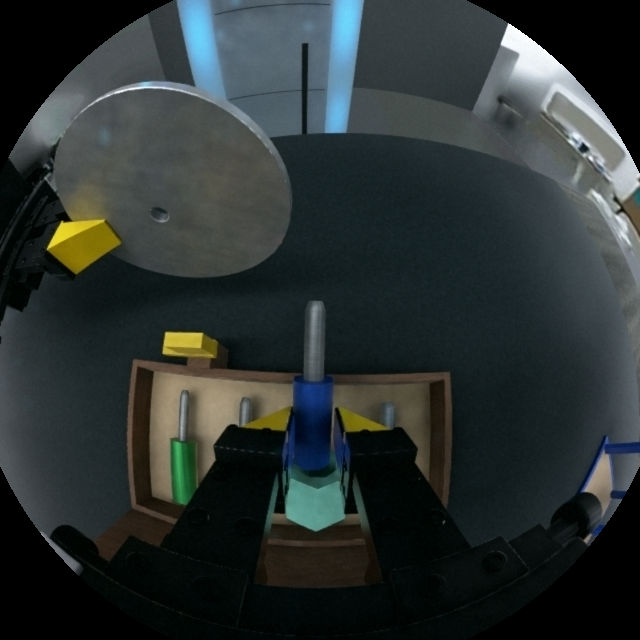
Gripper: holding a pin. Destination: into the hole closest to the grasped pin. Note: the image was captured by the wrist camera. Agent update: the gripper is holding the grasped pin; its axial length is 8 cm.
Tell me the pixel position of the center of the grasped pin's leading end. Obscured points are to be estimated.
(311, 460)
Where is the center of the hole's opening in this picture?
(317, 465)
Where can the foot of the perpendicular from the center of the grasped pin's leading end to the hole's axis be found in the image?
(317, 460)
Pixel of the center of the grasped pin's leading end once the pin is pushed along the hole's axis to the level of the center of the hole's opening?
(311, 464)
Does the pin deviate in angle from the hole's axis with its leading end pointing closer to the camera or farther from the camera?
closer
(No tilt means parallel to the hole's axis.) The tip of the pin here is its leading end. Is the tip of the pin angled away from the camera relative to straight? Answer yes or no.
no
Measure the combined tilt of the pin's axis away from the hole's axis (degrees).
3°
